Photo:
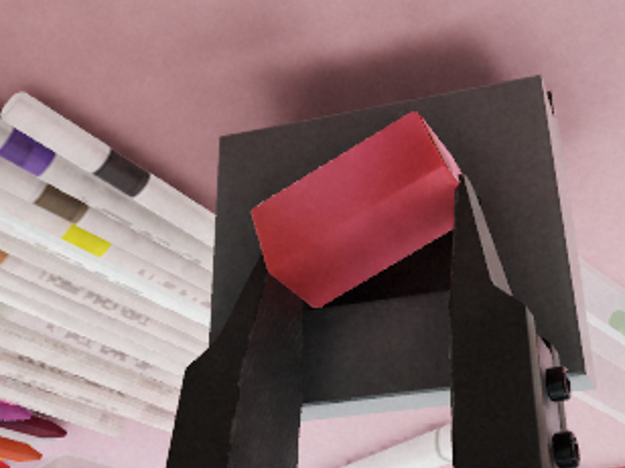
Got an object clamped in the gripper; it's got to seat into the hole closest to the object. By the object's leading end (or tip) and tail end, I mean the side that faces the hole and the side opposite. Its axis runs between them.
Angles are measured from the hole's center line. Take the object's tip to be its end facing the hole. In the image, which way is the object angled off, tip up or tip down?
Tip down
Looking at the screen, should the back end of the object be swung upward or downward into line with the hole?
downward
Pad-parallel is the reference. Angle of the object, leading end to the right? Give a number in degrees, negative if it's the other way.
0
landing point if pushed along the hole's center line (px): (396, 241)
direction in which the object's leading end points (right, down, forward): [0.37, 0.50, 0.78]
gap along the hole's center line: 6.7 mm
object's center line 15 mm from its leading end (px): (353, 201)
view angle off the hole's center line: 24°
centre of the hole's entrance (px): (383, 251)
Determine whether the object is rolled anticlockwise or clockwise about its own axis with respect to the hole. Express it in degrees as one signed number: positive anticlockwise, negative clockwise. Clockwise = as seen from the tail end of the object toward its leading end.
22
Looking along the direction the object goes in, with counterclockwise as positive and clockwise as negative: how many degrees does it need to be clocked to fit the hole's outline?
-22°
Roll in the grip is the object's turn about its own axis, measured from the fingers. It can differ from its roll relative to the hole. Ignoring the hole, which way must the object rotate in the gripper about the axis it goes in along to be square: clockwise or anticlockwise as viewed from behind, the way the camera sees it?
clockwise
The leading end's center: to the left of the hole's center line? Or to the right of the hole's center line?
right
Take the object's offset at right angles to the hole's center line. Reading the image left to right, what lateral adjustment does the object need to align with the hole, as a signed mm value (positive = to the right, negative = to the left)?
-2.9 mm
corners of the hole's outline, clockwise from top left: (287, 221), (479, 190), (489, 284), (287, 313)
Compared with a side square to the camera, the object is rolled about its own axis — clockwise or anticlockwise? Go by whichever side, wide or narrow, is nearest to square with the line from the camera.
clockwise
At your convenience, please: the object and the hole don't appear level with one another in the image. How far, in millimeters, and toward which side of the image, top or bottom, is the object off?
Toward the top, 2.0 mm
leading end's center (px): (386, 232)
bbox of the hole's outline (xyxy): [287, 190, 489, 313]
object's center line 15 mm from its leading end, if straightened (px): (361, 210)
